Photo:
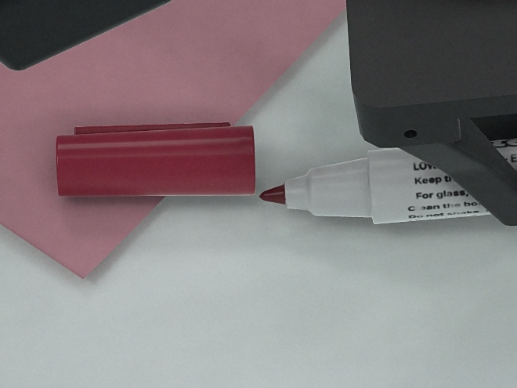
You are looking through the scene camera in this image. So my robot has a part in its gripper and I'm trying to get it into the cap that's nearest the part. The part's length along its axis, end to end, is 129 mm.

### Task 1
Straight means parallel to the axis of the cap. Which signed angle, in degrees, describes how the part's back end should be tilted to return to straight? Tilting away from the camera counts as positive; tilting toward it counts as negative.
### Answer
+4.9°
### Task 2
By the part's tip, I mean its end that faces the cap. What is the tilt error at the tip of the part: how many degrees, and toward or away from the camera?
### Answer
4.9° away from the camera
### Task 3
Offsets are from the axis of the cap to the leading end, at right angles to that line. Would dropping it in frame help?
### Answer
No
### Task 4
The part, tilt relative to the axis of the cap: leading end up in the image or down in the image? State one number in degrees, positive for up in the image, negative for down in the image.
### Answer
-3.0
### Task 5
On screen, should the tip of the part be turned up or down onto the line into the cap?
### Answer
up
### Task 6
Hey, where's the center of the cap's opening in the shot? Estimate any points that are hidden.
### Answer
(254, 160)
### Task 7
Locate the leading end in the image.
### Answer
(258, 196)
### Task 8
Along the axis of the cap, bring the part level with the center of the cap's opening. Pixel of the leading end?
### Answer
(255, 196)
